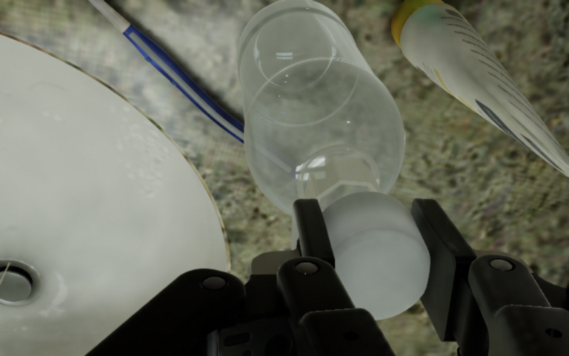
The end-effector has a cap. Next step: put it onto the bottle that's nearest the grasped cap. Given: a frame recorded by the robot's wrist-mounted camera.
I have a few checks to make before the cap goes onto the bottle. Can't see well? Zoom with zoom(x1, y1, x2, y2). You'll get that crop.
zoom(260, 160, 450, 350)
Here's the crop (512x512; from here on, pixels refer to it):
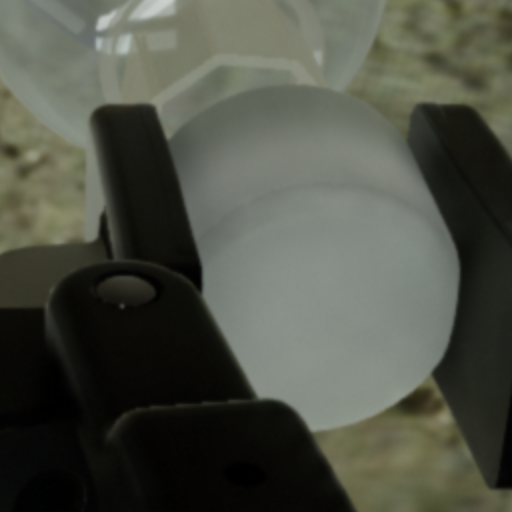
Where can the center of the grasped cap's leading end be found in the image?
(279, 209)
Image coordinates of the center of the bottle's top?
(238, 141)
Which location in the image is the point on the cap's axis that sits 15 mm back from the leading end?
(307, 293)
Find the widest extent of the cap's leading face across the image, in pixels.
287 px
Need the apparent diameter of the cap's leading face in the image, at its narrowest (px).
240 px
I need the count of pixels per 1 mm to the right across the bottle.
8.8
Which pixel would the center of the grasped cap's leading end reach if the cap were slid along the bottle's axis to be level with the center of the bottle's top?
(243, 105)
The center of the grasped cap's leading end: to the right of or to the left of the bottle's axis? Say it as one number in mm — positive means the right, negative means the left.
2
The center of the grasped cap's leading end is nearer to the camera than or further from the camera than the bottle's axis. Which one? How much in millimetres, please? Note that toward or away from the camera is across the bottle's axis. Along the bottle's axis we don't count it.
Nearer, 4 mm
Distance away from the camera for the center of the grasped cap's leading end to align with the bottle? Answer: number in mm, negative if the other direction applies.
4
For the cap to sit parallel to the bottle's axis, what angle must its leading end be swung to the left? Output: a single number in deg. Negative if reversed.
0
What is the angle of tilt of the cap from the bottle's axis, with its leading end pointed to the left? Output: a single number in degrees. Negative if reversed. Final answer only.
0
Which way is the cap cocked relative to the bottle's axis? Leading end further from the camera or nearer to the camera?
Further
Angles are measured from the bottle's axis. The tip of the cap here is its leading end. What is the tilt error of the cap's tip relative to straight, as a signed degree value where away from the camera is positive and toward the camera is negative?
+4°
